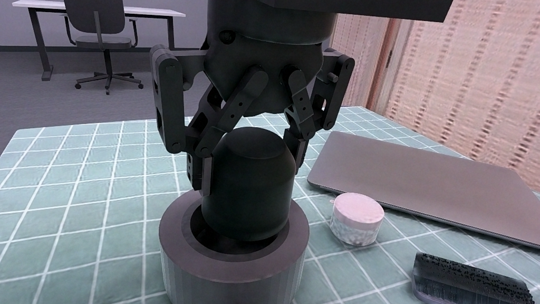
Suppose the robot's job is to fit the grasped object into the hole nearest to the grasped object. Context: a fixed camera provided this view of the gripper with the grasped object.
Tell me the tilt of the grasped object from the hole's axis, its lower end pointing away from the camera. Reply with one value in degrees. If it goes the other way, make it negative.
+6

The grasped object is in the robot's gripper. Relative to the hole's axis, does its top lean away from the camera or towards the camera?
towards

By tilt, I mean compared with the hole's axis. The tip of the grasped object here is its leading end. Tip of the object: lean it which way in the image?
Right

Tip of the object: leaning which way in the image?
Left

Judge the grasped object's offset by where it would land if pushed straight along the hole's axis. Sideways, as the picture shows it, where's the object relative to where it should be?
Too far right

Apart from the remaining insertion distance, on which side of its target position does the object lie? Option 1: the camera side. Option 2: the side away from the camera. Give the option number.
2

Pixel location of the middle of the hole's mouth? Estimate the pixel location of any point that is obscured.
(236, 220)

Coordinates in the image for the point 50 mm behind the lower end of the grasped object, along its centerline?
(252, 159)

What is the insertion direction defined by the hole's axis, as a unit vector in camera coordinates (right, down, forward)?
[-0.09, 0.89, 0.45]

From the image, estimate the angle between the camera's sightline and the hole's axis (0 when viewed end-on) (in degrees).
50°

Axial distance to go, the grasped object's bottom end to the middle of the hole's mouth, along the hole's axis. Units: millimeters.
7.1 mm

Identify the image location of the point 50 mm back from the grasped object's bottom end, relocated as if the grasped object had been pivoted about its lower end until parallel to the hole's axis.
(249, 156)

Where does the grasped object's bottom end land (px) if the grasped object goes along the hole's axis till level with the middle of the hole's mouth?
(245, 212)
